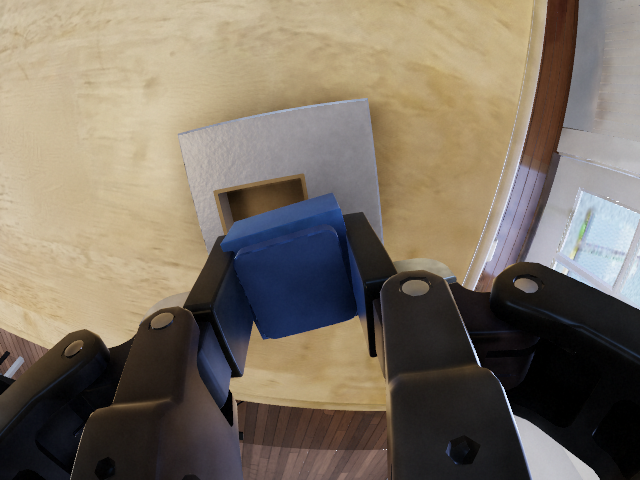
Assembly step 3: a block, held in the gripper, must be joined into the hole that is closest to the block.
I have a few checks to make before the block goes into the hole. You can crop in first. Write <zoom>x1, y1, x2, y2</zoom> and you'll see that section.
<zoom>190, 120, 430, 360</zoom>
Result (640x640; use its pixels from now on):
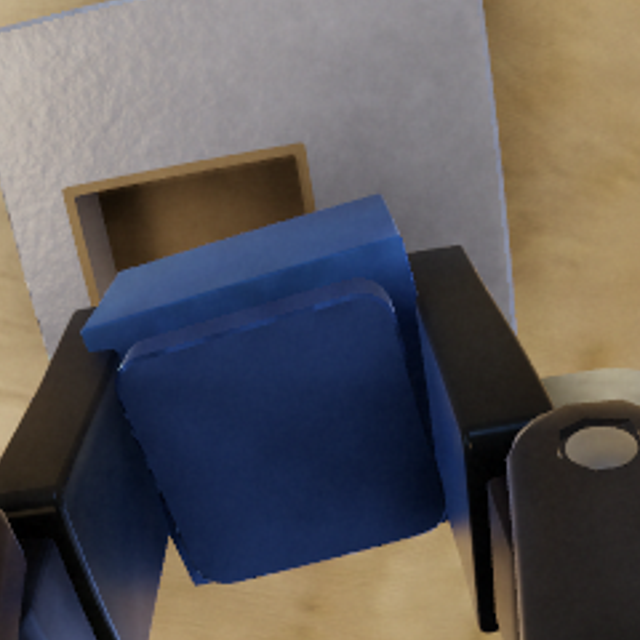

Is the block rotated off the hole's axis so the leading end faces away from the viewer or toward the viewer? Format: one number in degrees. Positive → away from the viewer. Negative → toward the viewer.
1

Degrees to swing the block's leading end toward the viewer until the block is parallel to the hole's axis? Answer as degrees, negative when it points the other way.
1

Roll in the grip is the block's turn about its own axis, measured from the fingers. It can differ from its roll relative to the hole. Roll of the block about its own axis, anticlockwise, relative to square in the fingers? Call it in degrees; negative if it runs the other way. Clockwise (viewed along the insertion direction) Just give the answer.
7

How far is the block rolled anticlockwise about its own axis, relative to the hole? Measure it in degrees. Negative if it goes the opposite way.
7

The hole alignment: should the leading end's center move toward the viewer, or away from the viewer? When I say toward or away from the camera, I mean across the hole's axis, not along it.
Away

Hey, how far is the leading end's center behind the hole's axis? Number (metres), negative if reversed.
-0.0017
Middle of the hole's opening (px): [205, 281]
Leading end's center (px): [287, 355]
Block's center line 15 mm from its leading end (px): [287, 411]
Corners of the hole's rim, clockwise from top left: [73, 196], [295, 154], [331, 362], [126, 396]
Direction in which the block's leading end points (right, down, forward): [-0.06, -0.35, 0.94]
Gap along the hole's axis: 0.0284 m
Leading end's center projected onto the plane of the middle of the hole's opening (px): [285, 279]
